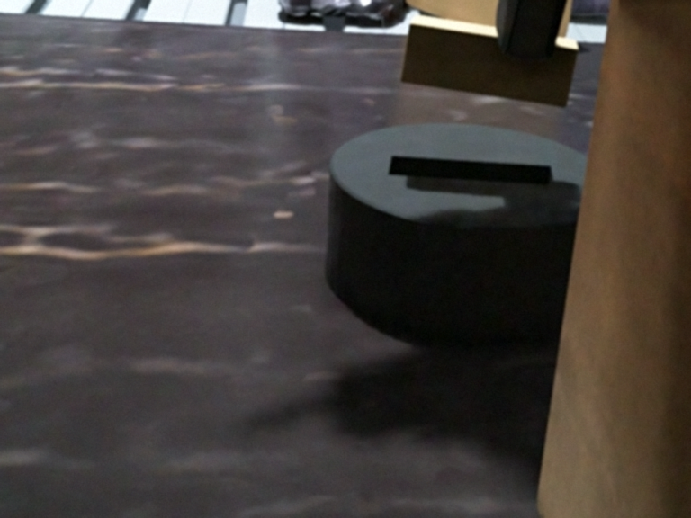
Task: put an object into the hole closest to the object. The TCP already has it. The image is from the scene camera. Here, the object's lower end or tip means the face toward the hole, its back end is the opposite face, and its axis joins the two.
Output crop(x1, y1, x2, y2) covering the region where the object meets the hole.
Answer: crop(330, 0, 680, 350)
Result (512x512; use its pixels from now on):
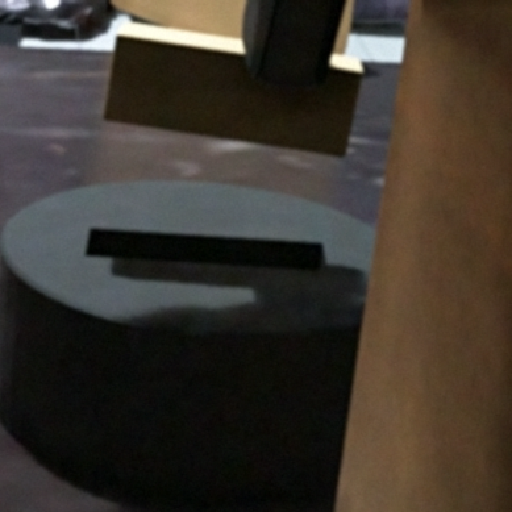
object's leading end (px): (224, 131)
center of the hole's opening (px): (205, 249)
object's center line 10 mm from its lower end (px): (234, 74)
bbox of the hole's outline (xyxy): [84, 227, 331, 272]
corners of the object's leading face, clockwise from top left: (106, 105), (342, 142), (348, 159), (103, 120)
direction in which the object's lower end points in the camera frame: [-0.14, 0.93, 0.34]
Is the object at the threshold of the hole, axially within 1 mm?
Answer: no
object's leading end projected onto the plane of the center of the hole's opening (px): (211, 257)
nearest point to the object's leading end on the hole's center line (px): (218, 124)
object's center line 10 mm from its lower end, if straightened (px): (230, 74)
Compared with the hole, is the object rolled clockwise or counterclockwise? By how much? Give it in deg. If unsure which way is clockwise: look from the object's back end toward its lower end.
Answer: 3° clockwise
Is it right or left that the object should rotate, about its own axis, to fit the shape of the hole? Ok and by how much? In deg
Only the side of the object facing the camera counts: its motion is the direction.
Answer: 3° right
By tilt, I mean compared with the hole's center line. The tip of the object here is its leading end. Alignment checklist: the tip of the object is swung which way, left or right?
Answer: left
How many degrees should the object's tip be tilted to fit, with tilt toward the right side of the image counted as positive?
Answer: 4°
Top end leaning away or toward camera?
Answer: away
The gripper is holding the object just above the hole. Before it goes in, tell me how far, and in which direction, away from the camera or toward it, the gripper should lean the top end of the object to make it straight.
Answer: 6 degrees, toward the camera
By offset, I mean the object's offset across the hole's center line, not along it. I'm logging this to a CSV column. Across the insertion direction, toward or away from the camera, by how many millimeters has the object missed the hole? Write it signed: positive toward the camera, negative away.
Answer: 3.6
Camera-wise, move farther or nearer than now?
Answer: Farther
